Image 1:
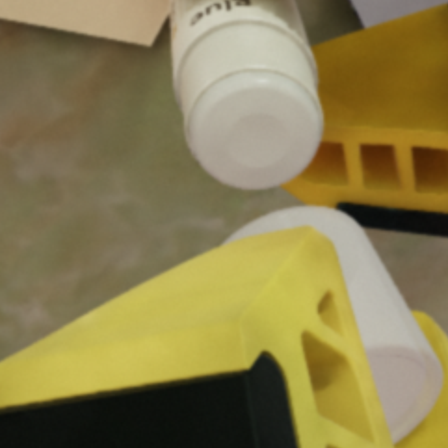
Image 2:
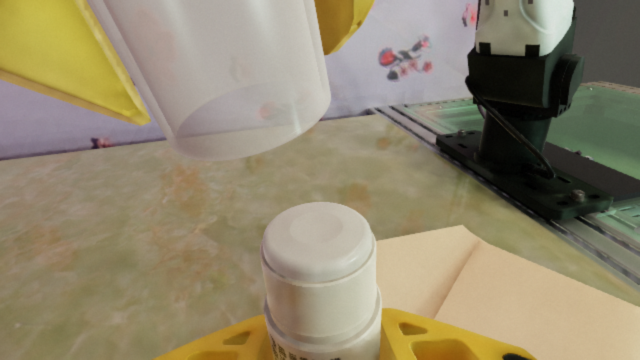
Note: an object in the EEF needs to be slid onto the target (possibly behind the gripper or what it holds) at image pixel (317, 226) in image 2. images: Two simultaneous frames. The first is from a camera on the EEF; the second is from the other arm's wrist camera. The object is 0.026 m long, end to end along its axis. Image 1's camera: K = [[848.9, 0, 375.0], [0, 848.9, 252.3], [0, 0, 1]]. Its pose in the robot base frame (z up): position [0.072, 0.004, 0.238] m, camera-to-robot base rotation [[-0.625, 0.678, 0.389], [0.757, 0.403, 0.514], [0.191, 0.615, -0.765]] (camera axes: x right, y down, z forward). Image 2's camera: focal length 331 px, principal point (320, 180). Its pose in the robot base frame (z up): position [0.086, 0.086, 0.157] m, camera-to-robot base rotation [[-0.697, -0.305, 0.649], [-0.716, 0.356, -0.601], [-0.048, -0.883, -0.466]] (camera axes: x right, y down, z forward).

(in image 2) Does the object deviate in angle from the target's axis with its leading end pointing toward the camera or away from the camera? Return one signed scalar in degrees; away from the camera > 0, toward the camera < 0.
10
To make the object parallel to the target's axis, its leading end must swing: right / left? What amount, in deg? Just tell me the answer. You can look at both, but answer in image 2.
Left, 10°
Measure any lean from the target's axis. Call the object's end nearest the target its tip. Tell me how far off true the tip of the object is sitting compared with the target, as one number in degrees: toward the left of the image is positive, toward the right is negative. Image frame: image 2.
-10°
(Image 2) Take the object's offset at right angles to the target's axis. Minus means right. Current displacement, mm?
9 mm
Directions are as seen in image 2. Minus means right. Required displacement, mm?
-9 mm
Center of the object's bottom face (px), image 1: (286, 271)
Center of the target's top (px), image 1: (256, 140)
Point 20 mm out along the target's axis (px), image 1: (268, 213)
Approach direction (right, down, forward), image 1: [-0.19, -0.62, 0.76]
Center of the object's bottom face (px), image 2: (251, 113)
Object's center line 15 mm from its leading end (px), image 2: (213, 9)
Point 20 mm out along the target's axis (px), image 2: (310, 123)
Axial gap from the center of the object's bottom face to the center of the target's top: 22 mm
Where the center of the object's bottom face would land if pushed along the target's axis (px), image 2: (268, 230)
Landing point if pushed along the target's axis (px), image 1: (271, 186)
